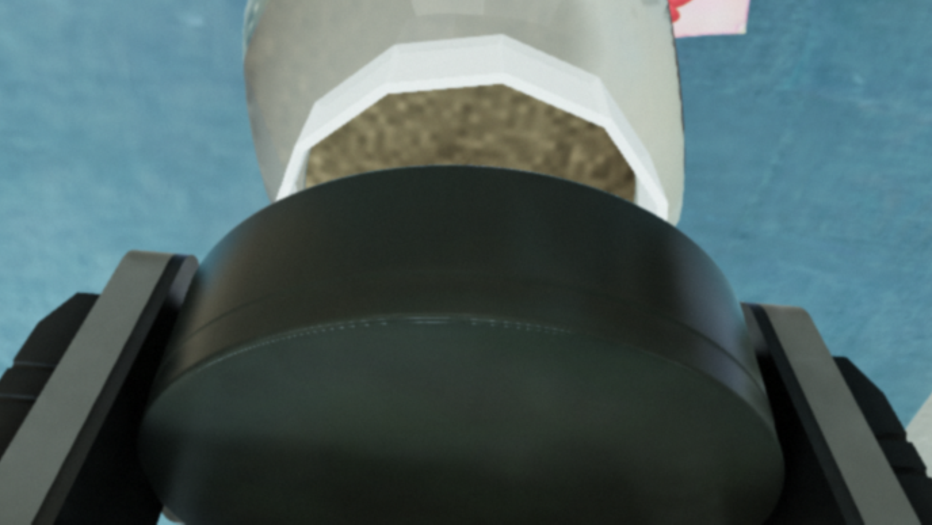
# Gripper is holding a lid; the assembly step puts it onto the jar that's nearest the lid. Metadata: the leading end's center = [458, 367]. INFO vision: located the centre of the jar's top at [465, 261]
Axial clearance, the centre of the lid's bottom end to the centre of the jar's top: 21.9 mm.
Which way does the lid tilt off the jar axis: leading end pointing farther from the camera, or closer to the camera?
closer
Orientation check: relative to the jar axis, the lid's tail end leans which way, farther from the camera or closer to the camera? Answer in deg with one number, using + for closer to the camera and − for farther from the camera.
-12
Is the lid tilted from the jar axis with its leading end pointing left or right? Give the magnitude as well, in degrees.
0 degrees
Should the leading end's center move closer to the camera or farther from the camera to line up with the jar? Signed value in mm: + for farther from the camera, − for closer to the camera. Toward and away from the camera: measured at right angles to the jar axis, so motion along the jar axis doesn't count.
0.5
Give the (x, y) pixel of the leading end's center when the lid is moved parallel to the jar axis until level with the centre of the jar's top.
[462, 258]
